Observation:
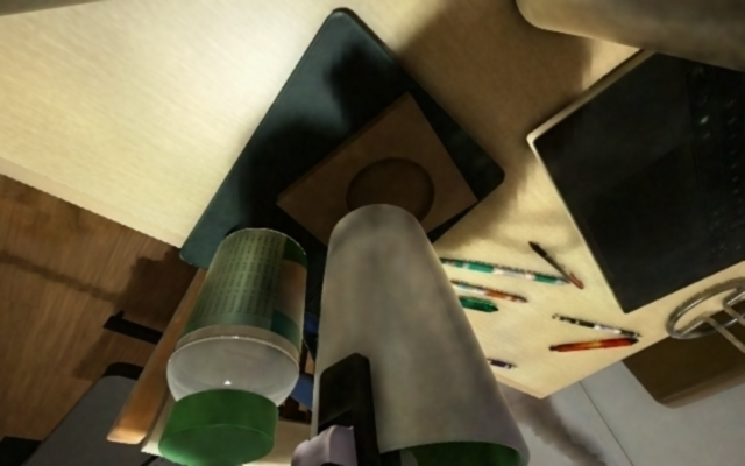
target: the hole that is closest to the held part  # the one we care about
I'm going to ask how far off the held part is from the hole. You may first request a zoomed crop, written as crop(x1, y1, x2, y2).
crop(130, 6, 590, 466)
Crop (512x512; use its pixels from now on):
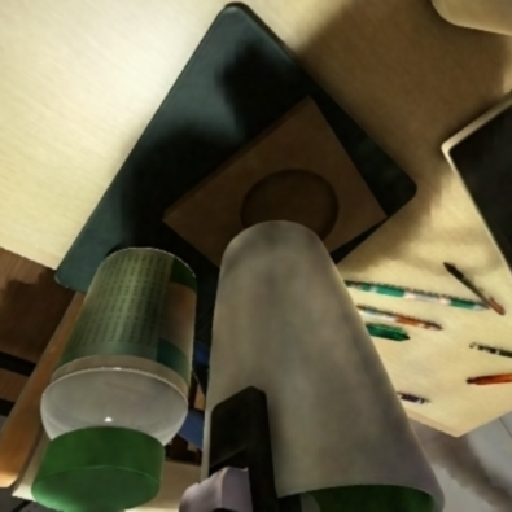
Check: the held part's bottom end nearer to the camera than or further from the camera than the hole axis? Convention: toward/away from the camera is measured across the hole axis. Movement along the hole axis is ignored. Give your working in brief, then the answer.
Leading end at (274, 262), hole at (289, 216)
Gap along the axis ≈ 34.1 mm
Pushed straight in, it lands at (268, 234)
Its miss has a component of 13.0 px further from the camera
Scale that way ≈ 1.09 px/mm
Offset = 13.0 / 1.09 = 11.9 mm
Answer: Further
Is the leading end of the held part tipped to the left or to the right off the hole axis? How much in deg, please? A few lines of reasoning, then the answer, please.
Leading end at (274, 262)
50 mm back along its center line: (283, 315)
If it were straight, that would be at (284, 316)
The difference has a component of 0.4 px to the left
At about 1.71 px/mm, that's 0.4 / 1.71 = 0.2 mm
Its back end leans asin(0.2 / 50) = 0° that way
Answer: 0 degrees
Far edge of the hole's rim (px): (297, 254)
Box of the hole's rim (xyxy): [239, 169, 338, 255]
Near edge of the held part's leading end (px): (262, 220)
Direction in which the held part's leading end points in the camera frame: [-0.10, -0.60, 0.80]
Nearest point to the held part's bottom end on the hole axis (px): (297, 242)
